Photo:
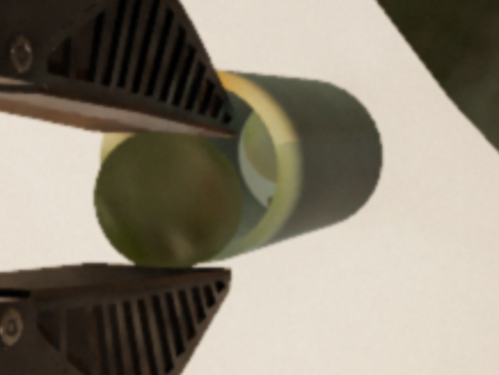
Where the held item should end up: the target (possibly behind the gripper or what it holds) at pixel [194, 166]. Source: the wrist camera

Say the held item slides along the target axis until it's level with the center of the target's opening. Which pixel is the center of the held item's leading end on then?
[188, 196]
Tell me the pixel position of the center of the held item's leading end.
[178, 198]
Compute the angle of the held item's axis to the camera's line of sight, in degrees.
29
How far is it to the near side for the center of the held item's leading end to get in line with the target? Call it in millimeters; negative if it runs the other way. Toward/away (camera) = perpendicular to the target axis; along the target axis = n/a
2.1
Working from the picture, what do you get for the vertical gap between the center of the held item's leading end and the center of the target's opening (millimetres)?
4.4
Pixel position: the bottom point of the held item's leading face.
[190, 265]
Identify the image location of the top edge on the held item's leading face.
[166, 130]
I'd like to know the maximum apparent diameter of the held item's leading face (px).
138
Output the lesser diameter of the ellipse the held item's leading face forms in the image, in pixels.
128
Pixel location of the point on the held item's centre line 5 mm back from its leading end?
[164, 201]
